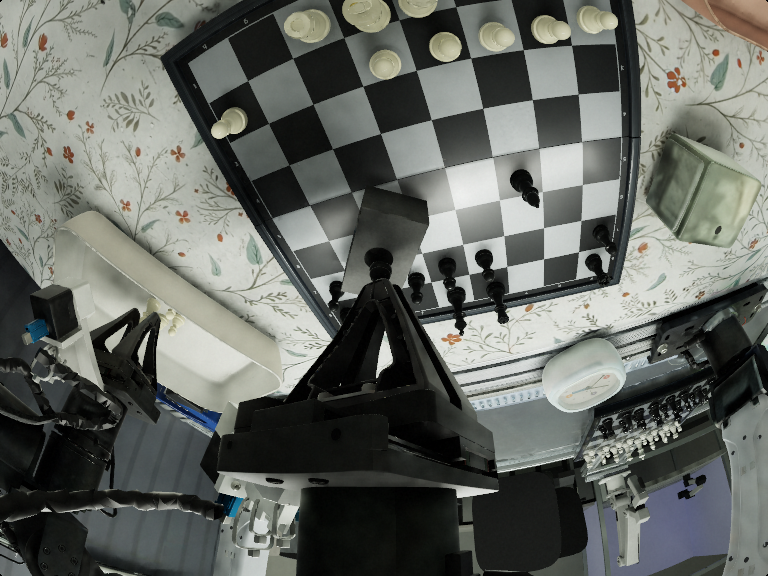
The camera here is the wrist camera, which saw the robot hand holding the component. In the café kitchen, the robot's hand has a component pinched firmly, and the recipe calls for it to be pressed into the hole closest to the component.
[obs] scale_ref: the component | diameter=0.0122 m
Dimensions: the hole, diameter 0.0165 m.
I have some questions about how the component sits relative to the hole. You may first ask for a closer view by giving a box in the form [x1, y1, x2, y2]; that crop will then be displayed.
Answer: [320, 200, 420, 300]
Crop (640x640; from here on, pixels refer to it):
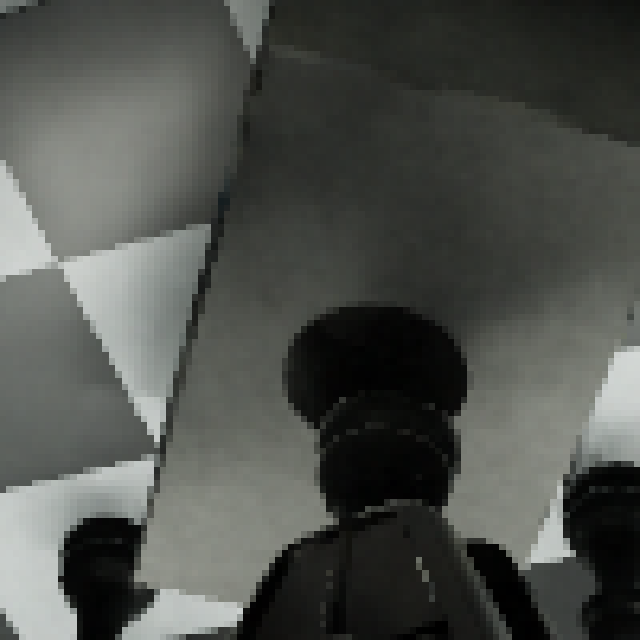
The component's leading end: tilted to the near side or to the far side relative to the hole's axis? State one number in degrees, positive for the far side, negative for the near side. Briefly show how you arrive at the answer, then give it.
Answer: If it were straight, the component would be seen about 41° from end-on
It's seen about 50° from end-on
Its rear end leans 50 - 41 = 9° to the far side, so its leading end points to the near side
Final answer: -9
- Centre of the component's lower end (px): [390, 437]
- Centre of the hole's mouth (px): [375, 378]
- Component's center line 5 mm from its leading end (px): [383, 483]
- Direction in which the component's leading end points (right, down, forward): [0.11, -0.80, 0.59]
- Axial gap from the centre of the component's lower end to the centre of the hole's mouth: 7.7 mm
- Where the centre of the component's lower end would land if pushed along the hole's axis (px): [395, 380]
